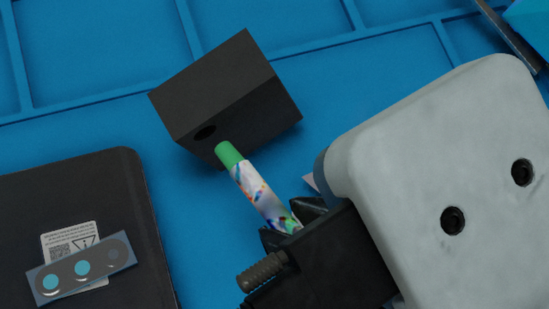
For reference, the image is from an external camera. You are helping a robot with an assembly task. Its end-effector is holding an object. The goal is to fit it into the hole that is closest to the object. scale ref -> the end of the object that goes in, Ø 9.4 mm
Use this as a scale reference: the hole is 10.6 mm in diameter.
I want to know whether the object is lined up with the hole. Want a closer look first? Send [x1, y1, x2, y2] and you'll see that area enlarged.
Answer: [170, 90, 320, 240]
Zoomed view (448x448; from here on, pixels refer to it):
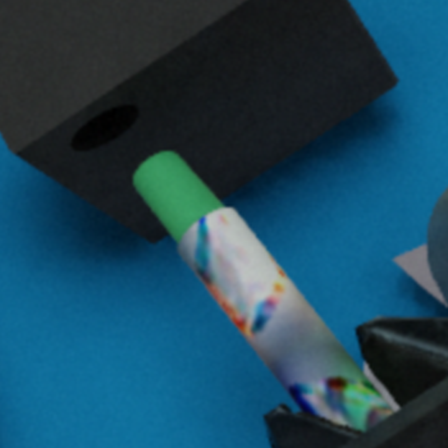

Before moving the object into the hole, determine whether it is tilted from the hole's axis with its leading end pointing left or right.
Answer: left

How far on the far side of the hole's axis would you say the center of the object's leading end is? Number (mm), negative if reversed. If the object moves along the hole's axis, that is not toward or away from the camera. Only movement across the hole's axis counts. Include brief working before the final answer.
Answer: Leading end at (152, 166), hole at (105, 128)
Gap along the axis ≈ 9.1 mm
Pushed straight in, it lands at (120, 112)
Its miss has a component of 5.9 px to the near side
Scale that way ≈ 2.76 px/mm
Offset = 5.9 / 2.76 = 2.1 mm
Answer: -2.1

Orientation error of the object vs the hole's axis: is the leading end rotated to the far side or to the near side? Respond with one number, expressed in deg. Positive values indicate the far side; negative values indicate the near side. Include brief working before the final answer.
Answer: Leading end at (152, 166)
30 mm back along its center line: (282, 334)
If it were straight, that would be at (264, 352)
The difference has a component of 4.3 px to the near side
At about 1.87 px/mm, that's 4.3 / 1.87 = 2.3 mm
Its rear end leans asin(2.3 / 30) = 4° that way, so its leading end points to the far side
Answer: +4

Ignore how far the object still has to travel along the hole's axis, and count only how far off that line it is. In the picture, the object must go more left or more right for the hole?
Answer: More left

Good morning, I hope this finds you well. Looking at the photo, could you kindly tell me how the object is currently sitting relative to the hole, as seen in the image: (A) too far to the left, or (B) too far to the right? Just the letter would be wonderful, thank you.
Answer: B
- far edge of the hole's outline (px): (112, 140)
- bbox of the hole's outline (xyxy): [70, 104, 139, 151]
